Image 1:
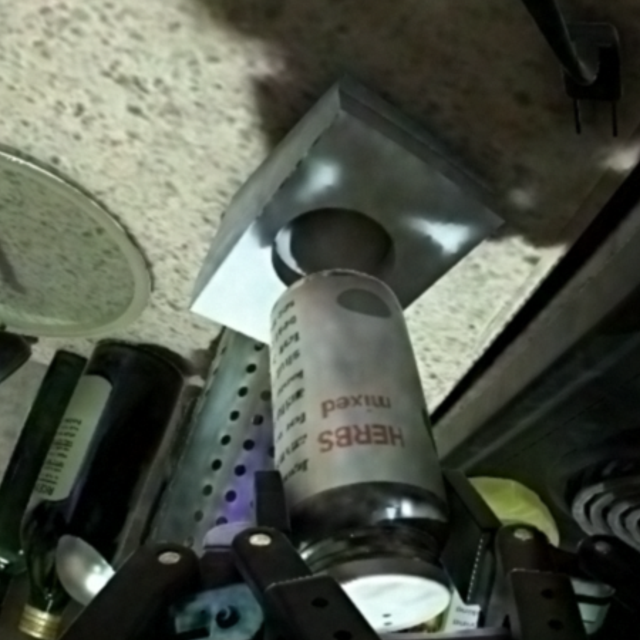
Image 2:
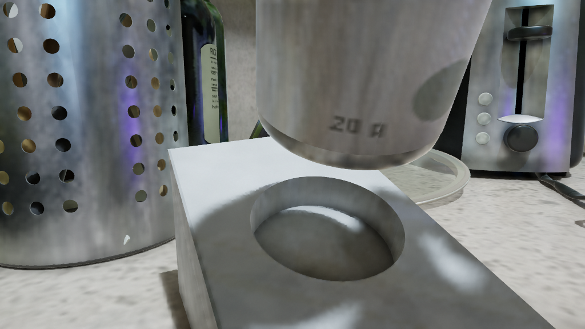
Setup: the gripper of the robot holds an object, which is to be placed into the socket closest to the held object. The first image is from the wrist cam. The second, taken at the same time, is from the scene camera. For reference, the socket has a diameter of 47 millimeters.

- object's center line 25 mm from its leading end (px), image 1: [343, 369]
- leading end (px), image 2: [345, 122]
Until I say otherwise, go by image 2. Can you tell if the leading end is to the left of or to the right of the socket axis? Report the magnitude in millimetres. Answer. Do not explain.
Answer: 0.1 mm right
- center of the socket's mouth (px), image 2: [327, 219]
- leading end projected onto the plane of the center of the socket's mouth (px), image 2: [327, 219]
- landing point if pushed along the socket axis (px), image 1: [333, 257]
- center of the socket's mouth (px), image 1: [333, 258]
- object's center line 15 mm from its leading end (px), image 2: [354, 66]
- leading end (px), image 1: [335, 316]
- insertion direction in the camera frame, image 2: [-0.09, 0.85, 0.53]
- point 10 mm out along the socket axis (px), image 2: [331, 193]
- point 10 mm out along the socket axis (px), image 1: [334, 274]
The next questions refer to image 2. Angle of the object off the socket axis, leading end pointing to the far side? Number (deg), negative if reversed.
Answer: +5
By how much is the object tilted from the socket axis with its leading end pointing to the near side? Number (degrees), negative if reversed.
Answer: -5
